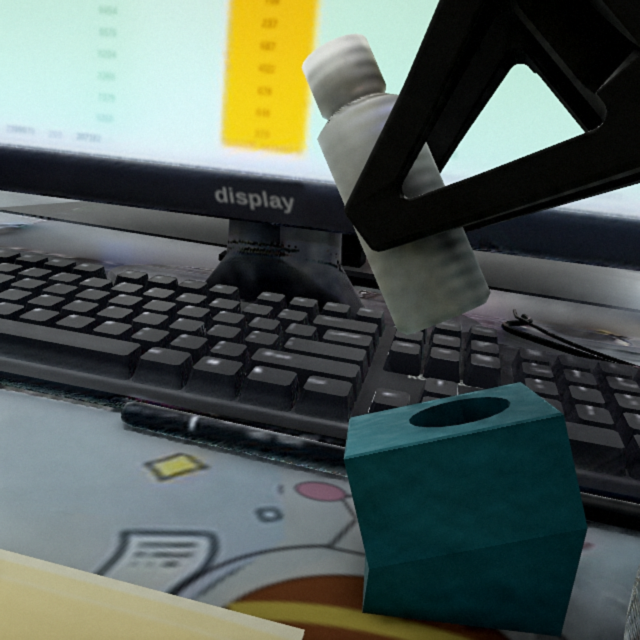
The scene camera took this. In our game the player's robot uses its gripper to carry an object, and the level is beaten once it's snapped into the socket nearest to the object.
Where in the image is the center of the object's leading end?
(446, 318)

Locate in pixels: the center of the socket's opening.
(458, 411)

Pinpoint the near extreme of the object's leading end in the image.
(446, 320)

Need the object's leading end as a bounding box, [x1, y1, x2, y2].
[401, 300, 491, 337]

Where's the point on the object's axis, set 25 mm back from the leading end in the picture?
(410, 234)

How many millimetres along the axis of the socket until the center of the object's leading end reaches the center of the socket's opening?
25.7 mm

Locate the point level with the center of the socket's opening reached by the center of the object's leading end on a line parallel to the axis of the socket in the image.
(465, 409)

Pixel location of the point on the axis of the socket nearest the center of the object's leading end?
(438, 320)

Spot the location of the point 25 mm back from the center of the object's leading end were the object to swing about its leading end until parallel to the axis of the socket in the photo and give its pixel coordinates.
(426, 228)

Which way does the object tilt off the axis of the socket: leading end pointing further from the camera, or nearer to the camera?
Nearer

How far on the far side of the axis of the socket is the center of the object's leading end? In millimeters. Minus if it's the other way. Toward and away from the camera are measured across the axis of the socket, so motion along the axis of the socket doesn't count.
0.4

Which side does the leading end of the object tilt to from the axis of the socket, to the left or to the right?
Right
